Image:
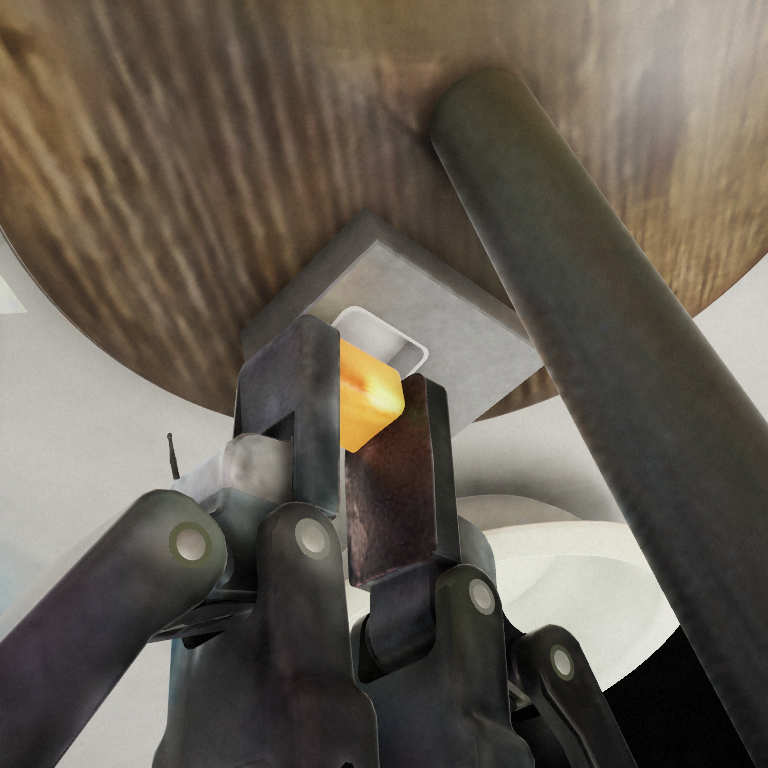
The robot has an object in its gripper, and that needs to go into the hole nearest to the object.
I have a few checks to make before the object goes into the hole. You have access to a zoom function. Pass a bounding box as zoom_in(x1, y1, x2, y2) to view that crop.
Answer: zoom_in(120, 160, 490, 530)
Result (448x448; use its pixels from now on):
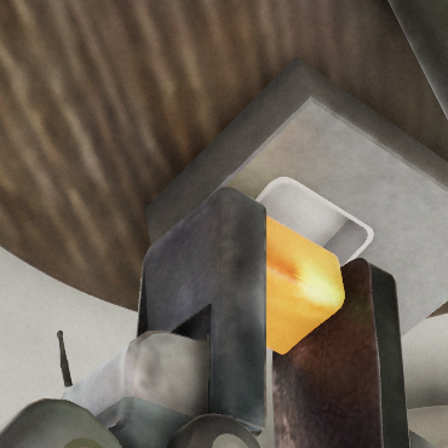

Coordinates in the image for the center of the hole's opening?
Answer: (298, 240)

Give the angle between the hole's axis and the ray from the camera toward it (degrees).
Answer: 47

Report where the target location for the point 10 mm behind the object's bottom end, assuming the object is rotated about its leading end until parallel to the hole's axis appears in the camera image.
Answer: (278, 301)

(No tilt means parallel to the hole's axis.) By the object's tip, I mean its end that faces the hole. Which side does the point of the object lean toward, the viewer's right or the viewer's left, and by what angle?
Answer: The viewer's right, 3°

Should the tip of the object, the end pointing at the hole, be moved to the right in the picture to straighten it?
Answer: No

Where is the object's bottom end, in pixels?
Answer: (265, 255)

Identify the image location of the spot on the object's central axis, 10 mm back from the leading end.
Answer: (275, 303)

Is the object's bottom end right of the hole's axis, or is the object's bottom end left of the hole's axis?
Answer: Left

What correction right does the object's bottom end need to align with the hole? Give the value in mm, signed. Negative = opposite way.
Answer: 5.8

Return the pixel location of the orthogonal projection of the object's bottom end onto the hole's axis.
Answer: (308, 271)

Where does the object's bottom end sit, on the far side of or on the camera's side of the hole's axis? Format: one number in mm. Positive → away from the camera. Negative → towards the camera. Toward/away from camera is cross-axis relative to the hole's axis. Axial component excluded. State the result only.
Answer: -6.8

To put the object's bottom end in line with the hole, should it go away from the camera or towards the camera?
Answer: Away

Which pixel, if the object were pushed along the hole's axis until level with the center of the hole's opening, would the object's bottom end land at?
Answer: (256, 222)

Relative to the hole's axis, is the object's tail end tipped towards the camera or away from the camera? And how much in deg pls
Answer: 2° away

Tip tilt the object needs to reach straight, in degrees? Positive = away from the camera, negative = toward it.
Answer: +2°

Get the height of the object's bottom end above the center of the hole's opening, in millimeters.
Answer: 7.4

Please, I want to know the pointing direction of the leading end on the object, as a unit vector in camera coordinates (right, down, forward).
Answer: [-0.19, -0.75, 0.63]
